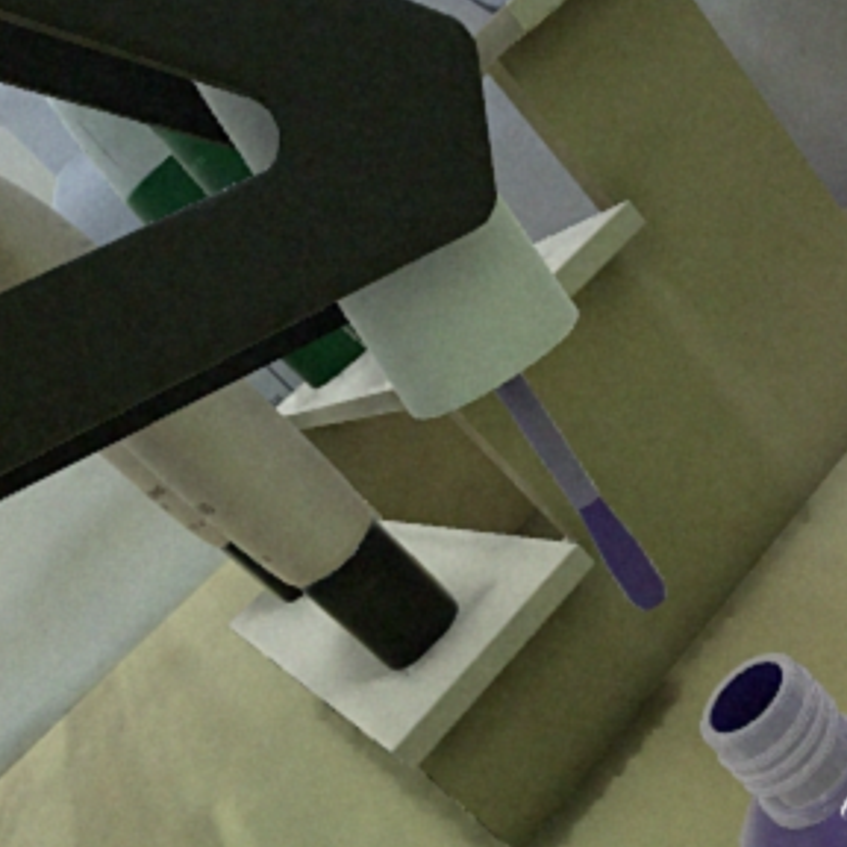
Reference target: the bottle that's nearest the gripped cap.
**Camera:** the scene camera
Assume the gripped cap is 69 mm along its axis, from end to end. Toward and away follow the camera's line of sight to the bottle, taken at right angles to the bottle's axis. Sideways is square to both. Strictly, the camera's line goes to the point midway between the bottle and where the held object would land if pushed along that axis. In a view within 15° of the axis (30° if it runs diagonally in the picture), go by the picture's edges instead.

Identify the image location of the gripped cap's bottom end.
[654, 601]

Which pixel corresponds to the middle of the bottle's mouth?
[745, 696]

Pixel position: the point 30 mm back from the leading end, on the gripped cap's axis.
[482, 342]

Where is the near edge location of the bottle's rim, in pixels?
[761, 713]

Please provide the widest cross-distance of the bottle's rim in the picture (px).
89 px

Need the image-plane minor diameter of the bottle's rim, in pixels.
45 px

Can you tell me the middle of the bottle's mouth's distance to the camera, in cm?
11.6 cm

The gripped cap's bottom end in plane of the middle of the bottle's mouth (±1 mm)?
No

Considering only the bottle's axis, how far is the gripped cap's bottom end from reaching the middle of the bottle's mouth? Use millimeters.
13.8 mm

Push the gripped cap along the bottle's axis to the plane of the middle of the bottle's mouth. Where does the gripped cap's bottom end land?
[738, 690]

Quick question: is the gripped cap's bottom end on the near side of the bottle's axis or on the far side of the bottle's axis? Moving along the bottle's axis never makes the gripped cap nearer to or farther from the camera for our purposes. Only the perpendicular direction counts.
Far side

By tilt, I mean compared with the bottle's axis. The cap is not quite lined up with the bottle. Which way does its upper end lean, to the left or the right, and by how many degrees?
To the right, 8.9°

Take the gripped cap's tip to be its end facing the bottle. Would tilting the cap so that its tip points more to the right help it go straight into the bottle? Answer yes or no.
yes
